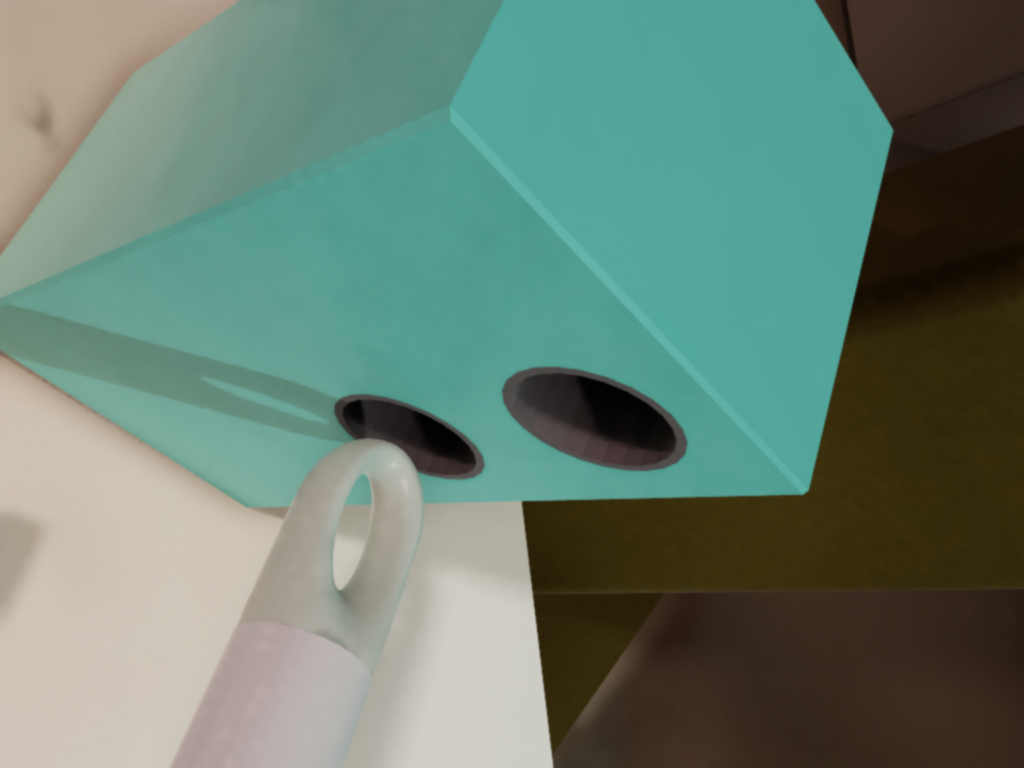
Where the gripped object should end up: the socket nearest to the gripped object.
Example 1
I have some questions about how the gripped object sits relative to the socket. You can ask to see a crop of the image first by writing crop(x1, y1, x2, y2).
crop(40, 188, 620, 768)
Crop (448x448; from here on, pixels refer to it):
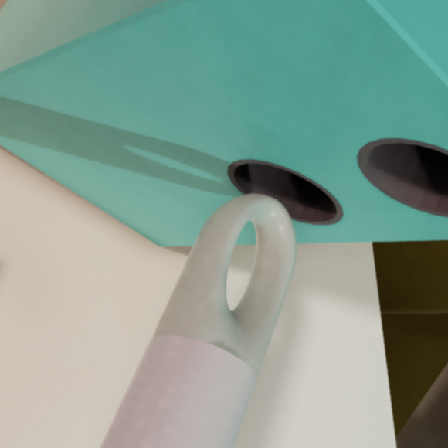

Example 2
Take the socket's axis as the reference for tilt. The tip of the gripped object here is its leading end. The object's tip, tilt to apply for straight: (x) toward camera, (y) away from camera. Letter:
x

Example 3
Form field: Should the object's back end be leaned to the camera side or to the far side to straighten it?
The back end should be leaned 12° to the far side.

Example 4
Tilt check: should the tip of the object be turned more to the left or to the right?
right

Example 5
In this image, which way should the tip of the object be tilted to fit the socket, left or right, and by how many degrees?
Right, 2 degrees

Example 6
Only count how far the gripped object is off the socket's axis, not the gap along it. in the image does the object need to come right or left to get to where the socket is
right

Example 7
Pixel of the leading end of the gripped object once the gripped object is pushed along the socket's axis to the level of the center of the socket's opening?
(272, 189)

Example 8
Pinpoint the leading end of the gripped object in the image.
(267, 201)

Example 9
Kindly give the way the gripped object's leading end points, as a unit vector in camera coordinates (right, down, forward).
[0.23, -0.74, 0.63]

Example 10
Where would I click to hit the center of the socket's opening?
(284, 193)
